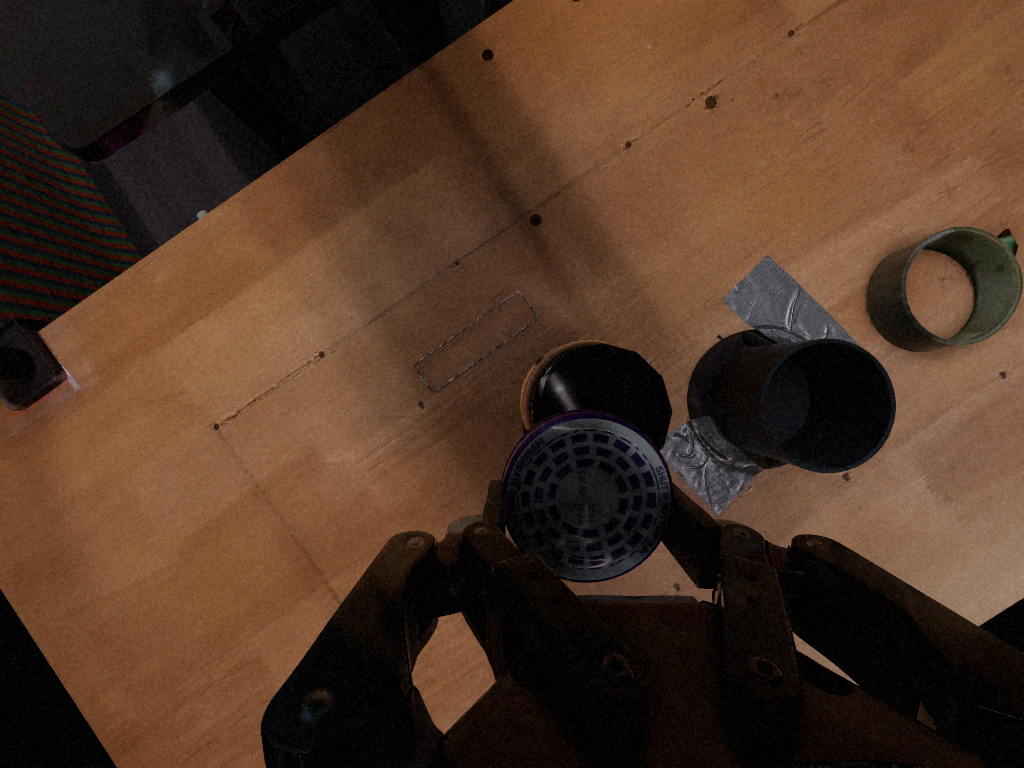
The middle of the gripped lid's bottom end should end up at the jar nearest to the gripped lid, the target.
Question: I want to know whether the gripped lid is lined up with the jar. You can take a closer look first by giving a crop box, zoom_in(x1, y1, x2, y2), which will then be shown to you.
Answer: zoom_in(230, 248, 750, 768)
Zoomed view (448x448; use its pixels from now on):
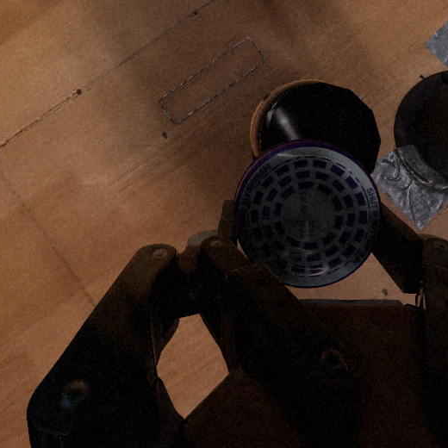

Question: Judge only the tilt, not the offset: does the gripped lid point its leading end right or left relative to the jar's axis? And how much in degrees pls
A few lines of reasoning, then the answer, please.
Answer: Leading end at (304, 210)
10 mm back along its center line: (309, 217)
If it were straight, that would be at (308, 216)
The difference has a component of 0.9 px right
At about 2.3 px/mm, that's 0.9 / 2.3 = 0.4 mm
Its rear end leans asin(0.4 / 10) = 2° that way, so its leading end points left
Answer: left, 2°

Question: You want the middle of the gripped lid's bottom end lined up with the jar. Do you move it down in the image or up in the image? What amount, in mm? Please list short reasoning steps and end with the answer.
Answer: Leading end at (304, 210), jar at (320, 142)
Gap along the axis ≈ 13.3 mm
Pushed straight on, it lands at (300, 202)
Its miss has a component of 60.5 px down in the image
Scale that way ≈ 1.98 px/mm
Offset = 60.5 / 1.98 = 30.6 mm
Answer: up, 30.6 mm

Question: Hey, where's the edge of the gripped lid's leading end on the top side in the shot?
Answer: (305, 138)

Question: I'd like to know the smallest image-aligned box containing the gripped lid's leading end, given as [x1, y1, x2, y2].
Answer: [233, 139, 375, 279]

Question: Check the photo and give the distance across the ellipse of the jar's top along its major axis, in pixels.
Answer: 120 px

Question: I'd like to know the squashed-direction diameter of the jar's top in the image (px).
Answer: 117 px

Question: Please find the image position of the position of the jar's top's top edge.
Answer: (320, 82)

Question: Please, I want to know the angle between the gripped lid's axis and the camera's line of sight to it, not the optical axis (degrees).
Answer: 22°

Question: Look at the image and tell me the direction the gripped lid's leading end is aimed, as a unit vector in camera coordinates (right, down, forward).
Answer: [-0.01, -0.05, 1.00]

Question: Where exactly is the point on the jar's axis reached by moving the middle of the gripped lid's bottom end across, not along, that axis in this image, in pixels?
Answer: (326, 144)
